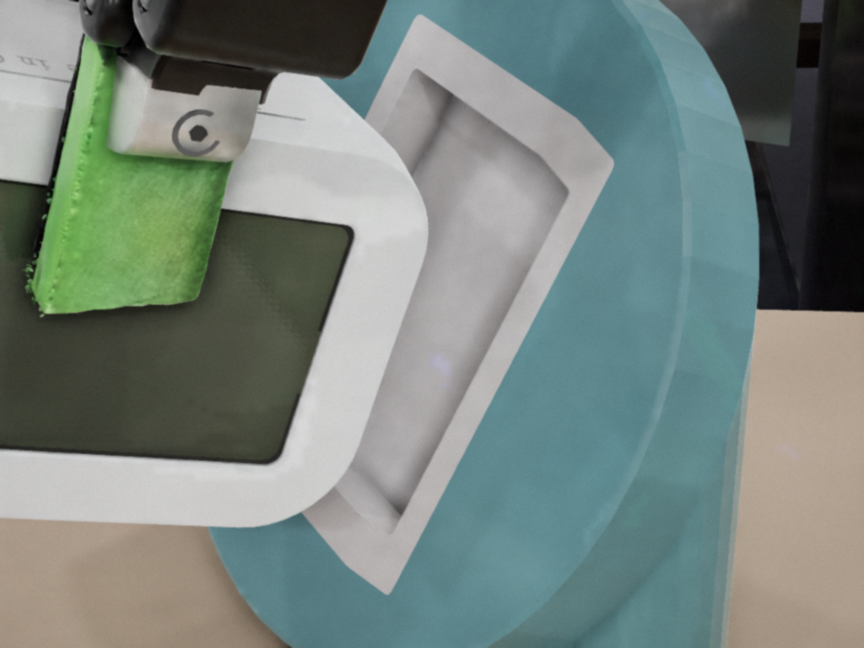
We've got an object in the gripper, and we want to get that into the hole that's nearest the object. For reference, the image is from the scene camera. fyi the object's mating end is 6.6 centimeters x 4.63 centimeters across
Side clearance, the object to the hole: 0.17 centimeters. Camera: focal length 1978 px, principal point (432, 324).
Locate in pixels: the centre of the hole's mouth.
(401, 297)
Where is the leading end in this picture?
(343, 292)
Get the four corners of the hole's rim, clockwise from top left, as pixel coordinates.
(415, 63), (575, 181), (387, 545), (253, 397)
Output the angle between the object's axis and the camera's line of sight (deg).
62°
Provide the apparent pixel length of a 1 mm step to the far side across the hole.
3.7
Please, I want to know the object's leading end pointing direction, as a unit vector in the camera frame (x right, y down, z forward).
[0.85, 0.09, 0.51]
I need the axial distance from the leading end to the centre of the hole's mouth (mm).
13.8 mm
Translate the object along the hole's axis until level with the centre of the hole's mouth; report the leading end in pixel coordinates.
(404, 307)
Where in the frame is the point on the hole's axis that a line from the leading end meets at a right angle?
(340, 282)
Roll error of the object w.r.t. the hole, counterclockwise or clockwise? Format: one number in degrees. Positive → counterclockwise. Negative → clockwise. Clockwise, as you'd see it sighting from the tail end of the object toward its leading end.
-1
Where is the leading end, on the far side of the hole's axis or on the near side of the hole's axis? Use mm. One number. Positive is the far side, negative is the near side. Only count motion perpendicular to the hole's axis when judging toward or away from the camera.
-1.5
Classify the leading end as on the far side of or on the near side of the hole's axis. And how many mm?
near side, 1.5 mm
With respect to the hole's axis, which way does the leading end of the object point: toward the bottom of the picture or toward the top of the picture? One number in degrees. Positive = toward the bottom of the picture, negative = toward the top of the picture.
-7
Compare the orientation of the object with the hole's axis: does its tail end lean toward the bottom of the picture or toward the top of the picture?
down
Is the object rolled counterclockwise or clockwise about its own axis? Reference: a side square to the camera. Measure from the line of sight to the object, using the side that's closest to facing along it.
clockwise
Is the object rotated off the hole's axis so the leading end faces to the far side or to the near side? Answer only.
near side
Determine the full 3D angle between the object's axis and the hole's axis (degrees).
12°
